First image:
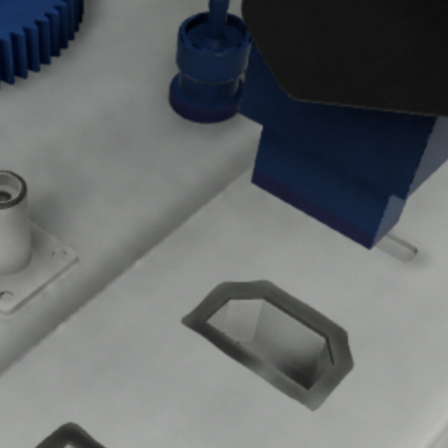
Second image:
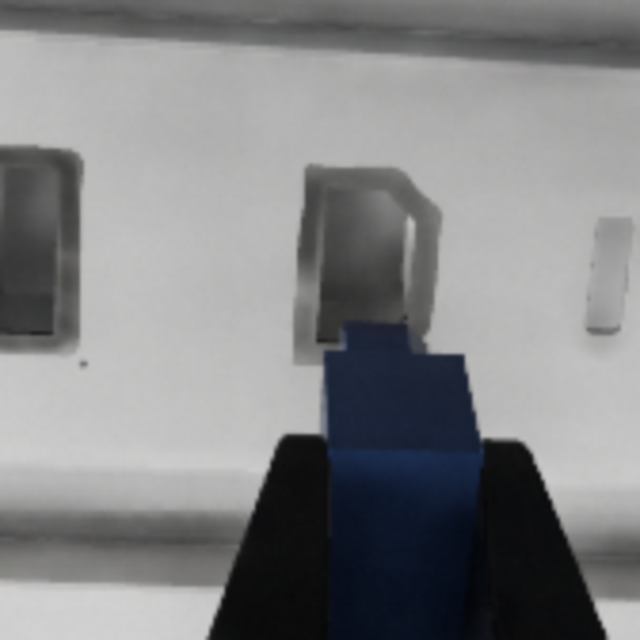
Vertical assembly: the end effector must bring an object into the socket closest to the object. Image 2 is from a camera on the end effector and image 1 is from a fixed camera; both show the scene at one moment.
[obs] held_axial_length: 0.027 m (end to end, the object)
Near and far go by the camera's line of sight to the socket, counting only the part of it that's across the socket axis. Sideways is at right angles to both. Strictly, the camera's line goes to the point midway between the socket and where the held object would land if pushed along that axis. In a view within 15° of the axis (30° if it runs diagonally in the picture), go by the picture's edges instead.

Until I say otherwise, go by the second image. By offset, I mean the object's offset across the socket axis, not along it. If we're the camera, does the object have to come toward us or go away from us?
toward us
